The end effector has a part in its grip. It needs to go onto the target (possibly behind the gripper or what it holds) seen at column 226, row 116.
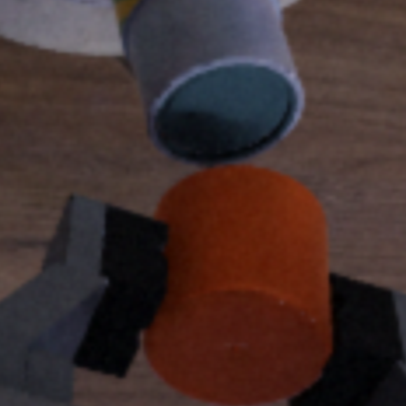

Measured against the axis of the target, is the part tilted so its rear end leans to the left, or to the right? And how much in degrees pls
Left, 12 deg

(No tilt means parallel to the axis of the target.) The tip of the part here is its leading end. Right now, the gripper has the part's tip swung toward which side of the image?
Right

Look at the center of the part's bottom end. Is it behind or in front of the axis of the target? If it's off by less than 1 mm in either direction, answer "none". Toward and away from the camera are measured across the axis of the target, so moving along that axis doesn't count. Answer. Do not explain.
Behind

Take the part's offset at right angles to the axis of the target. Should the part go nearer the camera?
Yes

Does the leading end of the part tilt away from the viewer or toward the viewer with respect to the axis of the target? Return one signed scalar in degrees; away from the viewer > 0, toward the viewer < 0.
+10

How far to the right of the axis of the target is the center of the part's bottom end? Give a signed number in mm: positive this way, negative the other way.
-3

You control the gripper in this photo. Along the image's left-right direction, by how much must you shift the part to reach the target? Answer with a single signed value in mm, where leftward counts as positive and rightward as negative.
-3 mm
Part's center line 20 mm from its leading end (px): x=236, y=329
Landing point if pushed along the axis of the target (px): x=221, y=164
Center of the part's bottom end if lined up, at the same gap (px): x=244, y=180
